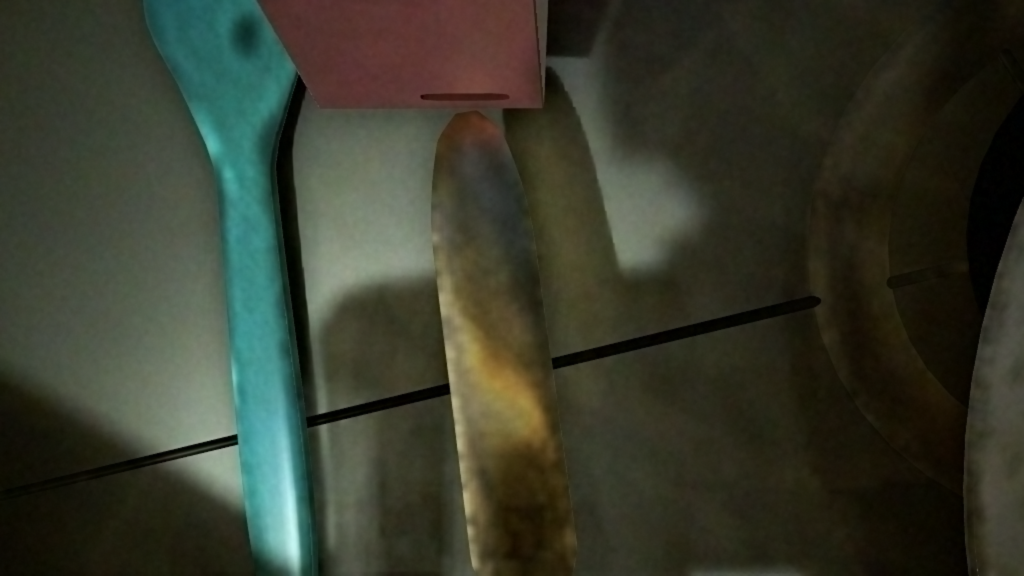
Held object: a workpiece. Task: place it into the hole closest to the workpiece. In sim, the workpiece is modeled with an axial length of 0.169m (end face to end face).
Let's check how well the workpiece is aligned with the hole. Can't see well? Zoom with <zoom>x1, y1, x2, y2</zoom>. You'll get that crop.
<zoom>210, 20, 550, 360</zoom>
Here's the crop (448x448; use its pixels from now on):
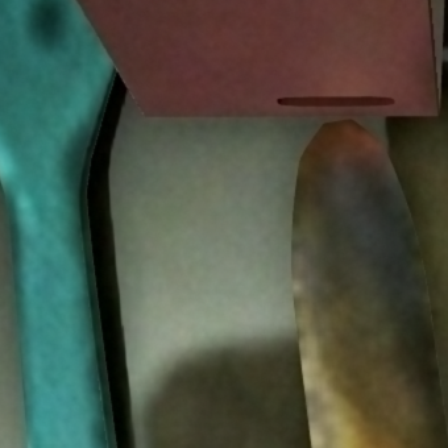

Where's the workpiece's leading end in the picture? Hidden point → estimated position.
(338, 121)

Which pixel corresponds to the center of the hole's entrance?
(335, 101)

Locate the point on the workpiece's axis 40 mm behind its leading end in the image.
(372, 414)

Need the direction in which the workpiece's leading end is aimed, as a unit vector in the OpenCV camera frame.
[-0.12, -0.99, 0.12]

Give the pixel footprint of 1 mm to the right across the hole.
7.5

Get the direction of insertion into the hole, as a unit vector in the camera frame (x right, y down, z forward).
[0.05, -0.95, 0.32]

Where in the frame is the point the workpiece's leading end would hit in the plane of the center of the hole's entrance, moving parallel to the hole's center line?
(338, 114)

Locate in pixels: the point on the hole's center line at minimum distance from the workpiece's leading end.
(335, 108)

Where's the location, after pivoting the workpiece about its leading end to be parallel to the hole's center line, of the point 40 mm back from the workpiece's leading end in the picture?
(317, 405)

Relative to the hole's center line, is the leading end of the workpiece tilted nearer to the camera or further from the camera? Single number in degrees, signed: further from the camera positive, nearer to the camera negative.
-11

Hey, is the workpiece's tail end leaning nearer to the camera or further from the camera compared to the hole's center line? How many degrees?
further, 11 deg

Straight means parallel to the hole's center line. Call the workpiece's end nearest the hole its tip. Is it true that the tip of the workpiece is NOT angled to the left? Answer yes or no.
no

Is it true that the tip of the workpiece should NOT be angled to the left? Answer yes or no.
yes

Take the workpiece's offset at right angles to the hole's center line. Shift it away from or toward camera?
Toward
